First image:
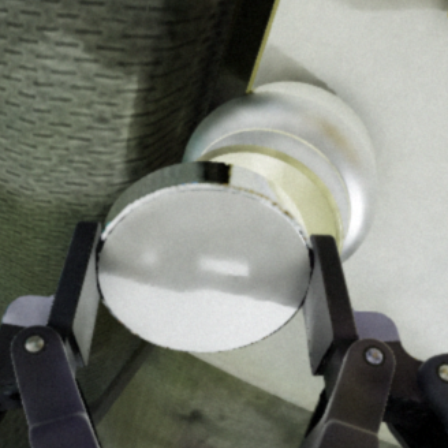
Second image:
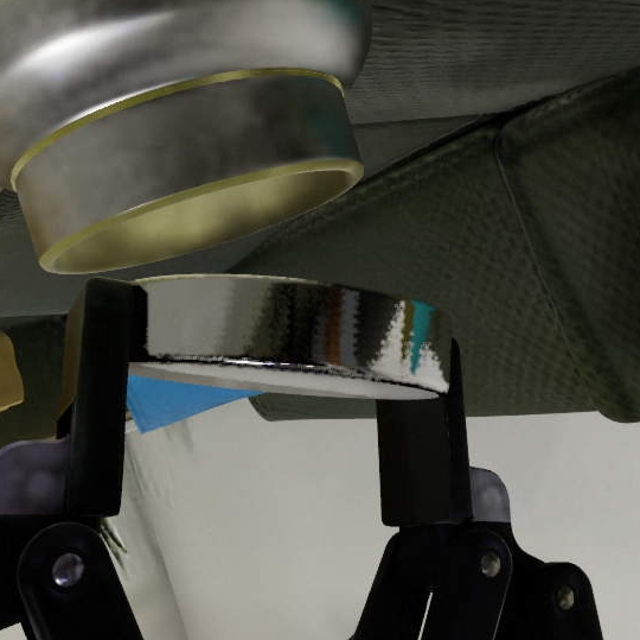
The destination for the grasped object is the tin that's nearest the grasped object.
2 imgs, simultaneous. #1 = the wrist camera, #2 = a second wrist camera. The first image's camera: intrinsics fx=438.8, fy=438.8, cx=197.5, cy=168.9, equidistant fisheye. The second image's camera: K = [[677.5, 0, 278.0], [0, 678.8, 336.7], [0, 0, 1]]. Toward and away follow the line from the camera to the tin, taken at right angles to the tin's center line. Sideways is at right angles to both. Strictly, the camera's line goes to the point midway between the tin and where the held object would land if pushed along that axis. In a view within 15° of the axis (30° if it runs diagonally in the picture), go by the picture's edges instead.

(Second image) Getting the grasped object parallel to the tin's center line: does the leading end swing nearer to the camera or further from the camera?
Nearer
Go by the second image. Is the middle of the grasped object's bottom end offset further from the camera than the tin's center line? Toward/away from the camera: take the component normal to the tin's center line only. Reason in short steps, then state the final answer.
The second image: leading end at [282, 313], tin at [207, 226]
The first image: leading end at [204, 254], tin at [253, 230]
Let g be the gap along the axis, d the offset away from the second image's camera, and s the offset to the right in the second image
s ≈ 8.7 mm
In the second image it looks 19.7 mm out along the axis: 0.99 g + 0.15 d - 0.01 s = 19.7
In the first image it looks -9.1 mm across the axis (right is positive): -0.69 d - 0.72 s = -9.1
Solving: g = 19.4 mm, d = 4.1 mm
=> Yes
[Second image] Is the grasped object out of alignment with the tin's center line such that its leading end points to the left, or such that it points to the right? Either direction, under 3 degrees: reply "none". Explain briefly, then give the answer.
Leading end at [282, 313]
10 mm back along its center line: [277, 365]
If it were straight, that would be at [297, 363]
The difference has a component of 19.4 px to the left
At about 5.21 px/mm, that's 19.4 / 5.21 = 3.7 mm
Its back end leans asin(3.7 / 10) = 22° that way, so its leading end points to the right
=> Right
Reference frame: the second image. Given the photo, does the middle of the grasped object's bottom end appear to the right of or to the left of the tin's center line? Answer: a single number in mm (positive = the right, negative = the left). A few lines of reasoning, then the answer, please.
Leading end at [282, 313], tin at [207, 226]
Gap along the axis ≈ 19.4 mm
Pushed straight on, it lands at [252, 216]
Its miss has a component of 46.1 px to the right
Scale that way ≈ 5.3 px/mm
Offset = 46.1 / 5.3 = 8.7 mm
=> +8.7
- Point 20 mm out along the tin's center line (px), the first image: [232, 264]
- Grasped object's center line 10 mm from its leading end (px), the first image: [204, 275]
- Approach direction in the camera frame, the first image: [0.41, -0.40, 0.82]
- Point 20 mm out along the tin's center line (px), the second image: [239, 329]
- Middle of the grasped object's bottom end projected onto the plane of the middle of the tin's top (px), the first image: [226, 223]
